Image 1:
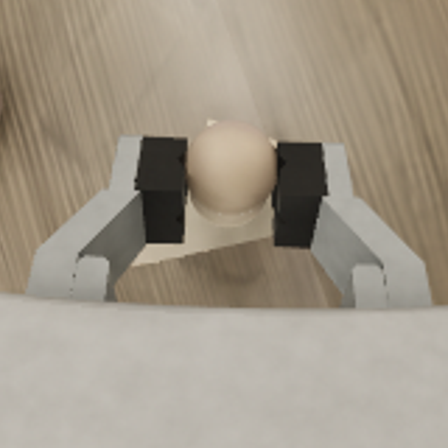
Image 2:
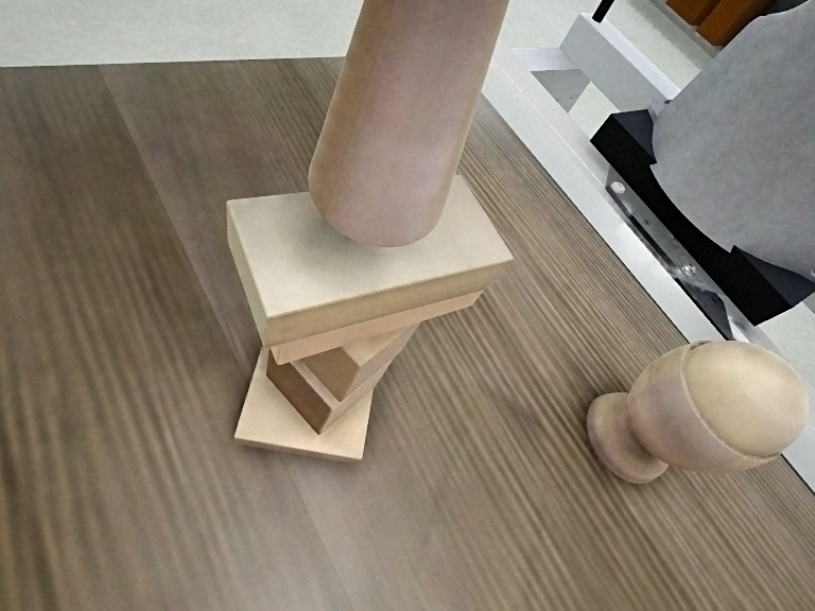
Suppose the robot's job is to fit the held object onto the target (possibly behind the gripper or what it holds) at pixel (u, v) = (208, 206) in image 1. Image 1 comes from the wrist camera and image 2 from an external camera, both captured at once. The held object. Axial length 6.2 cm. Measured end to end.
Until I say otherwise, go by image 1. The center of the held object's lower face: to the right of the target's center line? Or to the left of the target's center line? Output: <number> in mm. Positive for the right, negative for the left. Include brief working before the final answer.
Leading end at (227, 187), target at (208, 206)
Gap along the axis ≈ 20.5 mm
Pushed straight on, it lands at (232, 183)
Its miss has a component of 24.5 px to the right
Scale that way ≈ 3.01 px/mm
Offset = 24.5 / 3.01 = 8.1 mm
Answer: 8.1

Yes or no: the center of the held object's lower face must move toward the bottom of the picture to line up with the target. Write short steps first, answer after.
Leading end at (227, 187), target at (208, 206)
Gap along the axis ≈ 20.5 mm
Pushed straight on, it lands at (232, 183)
Its miss has a component of 23.8 px toward the top of the picture
Scale that way ≈ 3.0 px/mm
Offset = 23.8 / 3.0 = 7.9 mm
Answer: yes

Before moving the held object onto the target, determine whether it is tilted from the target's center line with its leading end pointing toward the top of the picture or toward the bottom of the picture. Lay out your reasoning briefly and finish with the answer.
Leading end at (227, 187)
50 mm back along its center line: (244, 172)
If it were straight, that would be at (209, 203)
The difference has a component of 30.7 px toward the top of the picture
At about 4.51 px/mm, that's 30.7 / 4.51 = 6.8 mm
Its rear end leans asin(6.8 / 50) = 8° that way, so its leading end points toward the bottom of the picture
Answer: down

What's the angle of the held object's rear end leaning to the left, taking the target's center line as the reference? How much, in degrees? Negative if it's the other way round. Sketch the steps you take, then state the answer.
Leading end at (227, 187)
50 mm back along its center line: (244, 172)
If it were straight, that would be at (209, 203)
The difference has a component of 34.5 px to the right
At about 4.52 px/mm, that's 34.5 / 4.52 = 7.6 mm
Its rear end leans asin(7.6 / 50) = 9° that way, so its leading end points to the left
Answer: -9

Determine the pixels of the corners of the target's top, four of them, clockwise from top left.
(111, 183), (288, 143), (307, 228), (131, 266)

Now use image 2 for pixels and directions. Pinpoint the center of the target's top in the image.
(383, 231)

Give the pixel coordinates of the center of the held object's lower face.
(378, 190)

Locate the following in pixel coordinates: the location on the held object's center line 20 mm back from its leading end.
(396, 97)

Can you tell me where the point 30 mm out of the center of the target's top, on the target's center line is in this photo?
(429, 118)

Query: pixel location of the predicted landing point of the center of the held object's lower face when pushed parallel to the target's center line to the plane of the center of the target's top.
(353, 259)

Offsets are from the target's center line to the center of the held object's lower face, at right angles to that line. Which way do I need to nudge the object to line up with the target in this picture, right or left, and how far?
Right, 3.8 mm

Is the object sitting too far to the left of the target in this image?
Yes
